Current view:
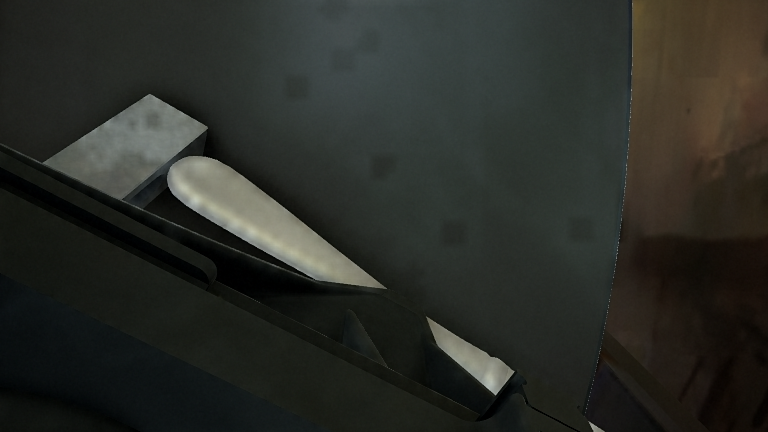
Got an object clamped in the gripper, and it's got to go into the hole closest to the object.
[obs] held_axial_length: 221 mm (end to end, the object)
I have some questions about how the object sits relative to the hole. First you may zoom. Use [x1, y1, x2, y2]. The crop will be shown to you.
[90, 0, 470, 380]
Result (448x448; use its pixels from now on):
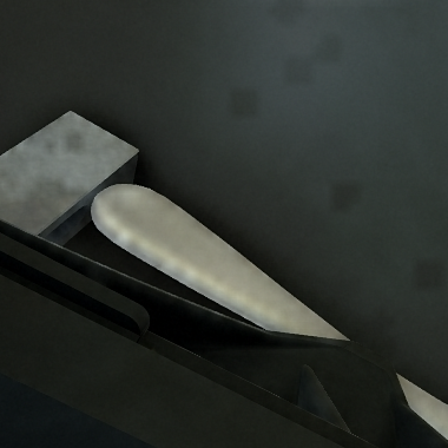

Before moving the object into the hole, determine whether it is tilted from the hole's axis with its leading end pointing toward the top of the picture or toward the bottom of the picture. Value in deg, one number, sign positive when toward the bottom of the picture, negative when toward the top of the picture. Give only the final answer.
-4

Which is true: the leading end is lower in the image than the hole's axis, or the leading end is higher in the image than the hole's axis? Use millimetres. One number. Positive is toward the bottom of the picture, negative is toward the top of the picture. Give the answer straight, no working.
-13.4

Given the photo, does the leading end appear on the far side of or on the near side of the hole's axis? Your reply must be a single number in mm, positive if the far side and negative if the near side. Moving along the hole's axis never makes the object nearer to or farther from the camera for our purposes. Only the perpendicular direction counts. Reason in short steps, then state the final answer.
Leading end at (101, 192), hole at (61, 231)
Gap along the axis ≈ 0.7 mm
Pushed straight in, it lands at (98, 191)
Its miss has a component of 9.7 px to the far side
Scale that way ≈ 1.54 px/mm
Offset = 9.7 / 1.54 = 6.3 mm
Answer: 6.3

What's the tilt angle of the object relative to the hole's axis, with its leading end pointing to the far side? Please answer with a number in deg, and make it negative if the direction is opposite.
3

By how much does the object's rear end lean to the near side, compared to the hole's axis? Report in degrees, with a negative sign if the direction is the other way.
3

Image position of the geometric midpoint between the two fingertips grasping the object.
(359, 366)

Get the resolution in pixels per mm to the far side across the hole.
1.6

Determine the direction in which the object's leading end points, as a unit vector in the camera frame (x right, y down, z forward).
[-0.84, -0.55, 0.05]

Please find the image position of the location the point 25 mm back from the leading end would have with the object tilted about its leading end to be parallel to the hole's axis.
(185, 240)
